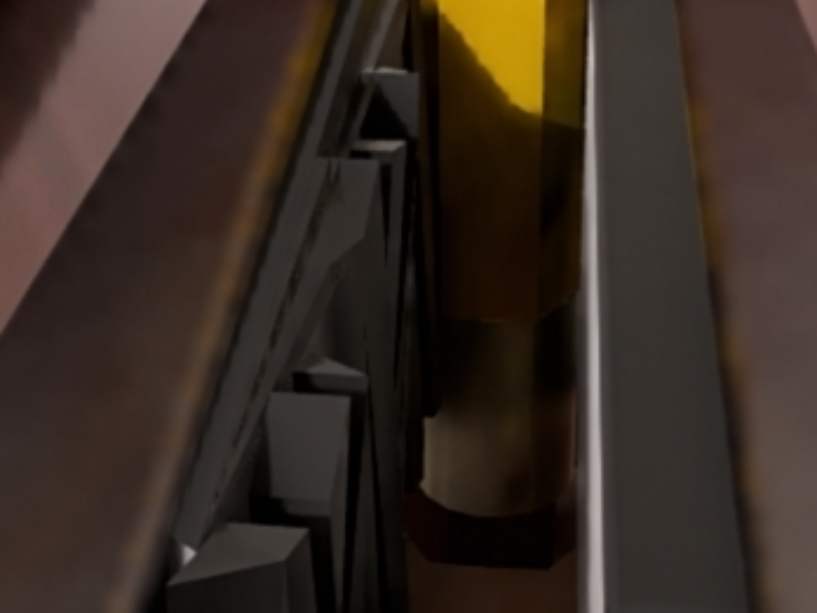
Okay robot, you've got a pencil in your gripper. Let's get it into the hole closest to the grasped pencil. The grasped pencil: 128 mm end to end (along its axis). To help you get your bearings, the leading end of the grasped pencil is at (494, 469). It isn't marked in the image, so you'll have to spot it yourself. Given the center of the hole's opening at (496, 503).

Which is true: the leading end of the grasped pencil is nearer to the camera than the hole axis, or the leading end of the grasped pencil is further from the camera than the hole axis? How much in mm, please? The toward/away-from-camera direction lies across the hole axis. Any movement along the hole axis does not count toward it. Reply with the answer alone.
nearer, 0.1 mm
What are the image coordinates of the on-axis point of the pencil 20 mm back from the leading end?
(497, 62)
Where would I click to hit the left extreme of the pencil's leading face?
(414, 467)
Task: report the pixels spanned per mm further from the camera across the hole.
13.0
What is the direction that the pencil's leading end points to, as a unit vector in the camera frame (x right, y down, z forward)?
[0.00, 0.87, 0.49]
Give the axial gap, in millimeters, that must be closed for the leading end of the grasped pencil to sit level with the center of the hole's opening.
2.0 mm
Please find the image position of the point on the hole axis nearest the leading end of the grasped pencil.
(497, 468)
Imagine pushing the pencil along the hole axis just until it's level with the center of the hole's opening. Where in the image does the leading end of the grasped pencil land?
(493, 504)
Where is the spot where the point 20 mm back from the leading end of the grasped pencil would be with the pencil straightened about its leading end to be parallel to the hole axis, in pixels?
(503, 62)
